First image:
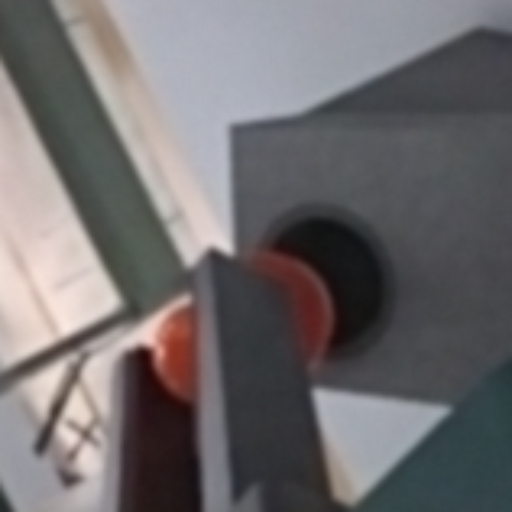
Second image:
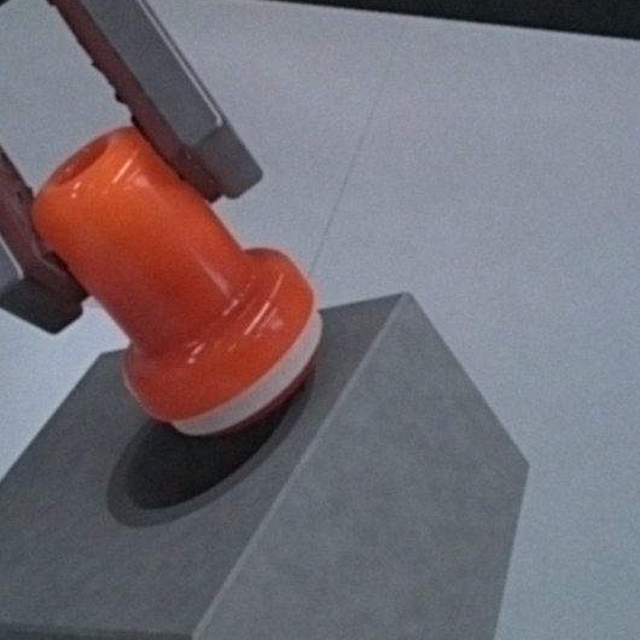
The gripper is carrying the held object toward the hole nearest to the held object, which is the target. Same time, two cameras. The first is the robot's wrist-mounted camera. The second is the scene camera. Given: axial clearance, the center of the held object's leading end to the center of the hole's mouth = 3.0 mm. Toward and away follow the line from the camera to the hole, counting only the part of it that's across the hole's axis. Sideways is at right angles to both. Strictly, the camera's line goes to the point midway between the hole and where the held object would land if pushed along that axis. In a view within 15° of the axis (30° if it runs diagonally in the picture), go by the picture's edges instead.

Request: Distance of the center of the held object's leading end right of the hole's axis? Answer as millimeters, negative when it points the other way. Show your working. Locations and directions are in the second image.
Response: Leading end at (253, 378), hole at (208, 431)
Gap along the axis ≈ 3.0 mm
Pushed straight in, it lands at (267, 395)
Its miss has a component of 68.4 px right
Scale that way ≈ 7.78 px/mm
Offset = 68.4 / 7.78 = 8.8 mm
Answer: 8.8
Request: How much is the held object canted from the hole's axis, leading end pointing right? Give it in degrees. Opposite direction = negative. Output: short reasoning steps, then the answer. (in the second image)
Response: Leading end at (253, 378)
30 mm back along its center line: (108, 198)
If it were straight, that would be at (110, 196)
The difference has a component of 2.8 px left
At about 8.52 px/mm, that's 2.8 / 8.52 = 0.3 mm
Its rear end leans asin(0.3 / 30) = 1° that way, so its leading end points right
Answer: 1
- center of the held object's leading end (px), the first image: (285, 309)
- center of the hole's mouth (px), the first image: (322, 282)
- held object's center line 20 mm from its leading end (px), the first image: (234, 335)
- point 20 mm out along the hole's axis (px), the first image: (274, 306)
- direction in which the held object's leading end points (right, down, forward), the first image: [0.44, -0.06, 0.90]
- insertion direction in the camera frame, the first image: [0.44, -0.07, 0.90]
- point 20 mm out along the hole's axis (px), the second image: (114, 318)
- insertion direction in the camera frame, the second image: [0.56, 0.72, 0.40]
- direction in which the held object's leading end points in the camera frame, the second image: [0.57, 0.71, 0.41]
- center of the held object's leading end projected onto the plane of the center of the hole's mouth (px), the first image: (292, 306)
